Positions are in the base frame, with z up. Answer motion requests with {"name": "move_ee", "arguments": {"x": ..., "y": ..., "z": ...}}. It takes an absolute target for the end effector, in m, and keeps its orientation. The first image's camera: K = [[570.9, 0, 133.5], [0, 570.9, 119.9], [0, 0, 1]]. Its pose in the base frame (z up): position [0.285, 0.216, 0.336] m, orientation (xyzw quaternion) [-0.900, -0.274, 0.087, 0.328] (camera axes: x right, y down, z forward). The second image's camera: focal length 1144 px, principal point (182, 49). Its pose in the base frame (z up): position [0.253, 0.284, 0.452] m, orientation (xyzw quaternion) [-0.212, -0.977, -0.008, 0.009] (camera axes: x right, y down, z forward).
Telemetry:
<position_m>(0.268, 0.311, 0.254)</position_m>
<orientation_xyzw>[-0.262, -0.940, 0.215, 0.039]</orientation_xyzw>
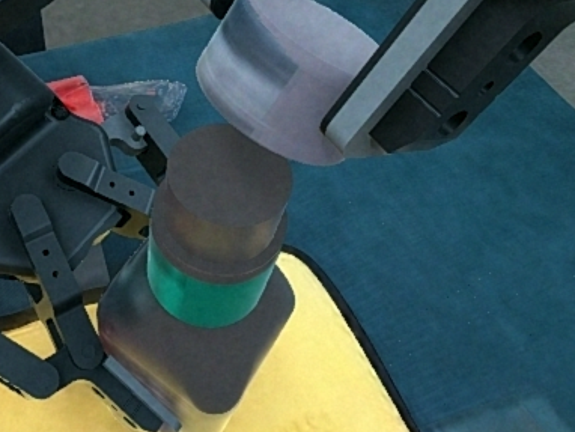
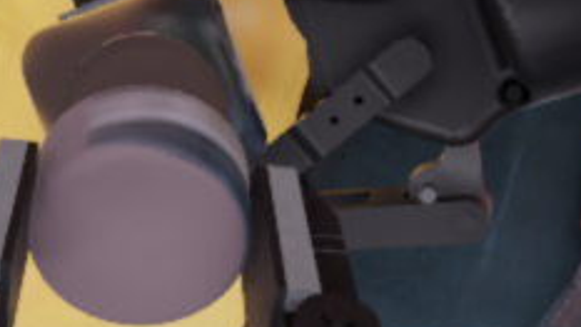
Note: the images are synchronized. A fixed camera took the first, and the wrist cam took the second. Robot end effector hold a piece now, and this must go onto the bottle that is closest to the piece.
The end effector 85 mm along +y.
{"name": "move_ee", "arguments": {"x": 0.268, "y": 0.396, "z": 0.254}}
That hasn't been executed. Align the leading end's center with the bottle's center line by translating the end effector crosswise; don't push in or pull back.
{"name": "move_ee", "arguments": {"x": 0.264, "y": 0.304, "z": 0.254}}
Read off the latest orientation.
[-0.262, -0.940, 0.215, 0.039]
